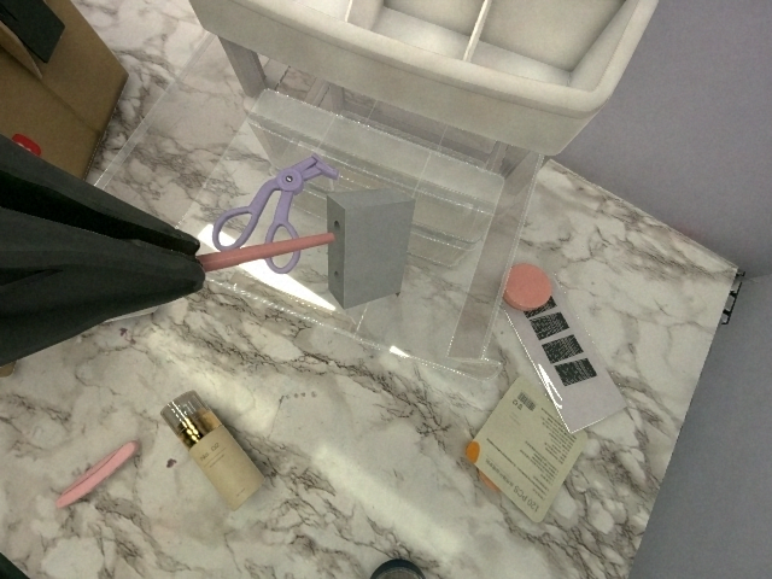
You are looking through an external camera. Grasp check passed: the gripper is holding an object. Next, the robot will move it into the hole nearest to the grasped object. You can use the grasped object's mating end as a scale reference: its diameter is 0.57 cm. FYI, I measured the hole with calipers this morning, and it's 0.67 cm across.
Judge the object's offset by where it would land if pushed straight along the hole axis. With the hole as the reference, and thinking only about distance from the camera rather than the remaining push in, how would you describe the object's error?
Closer to the camera than the target

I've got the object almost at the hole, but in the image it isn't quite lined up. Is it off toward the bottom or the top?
bottom

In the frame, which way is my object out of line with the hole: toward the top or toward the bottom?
bottom
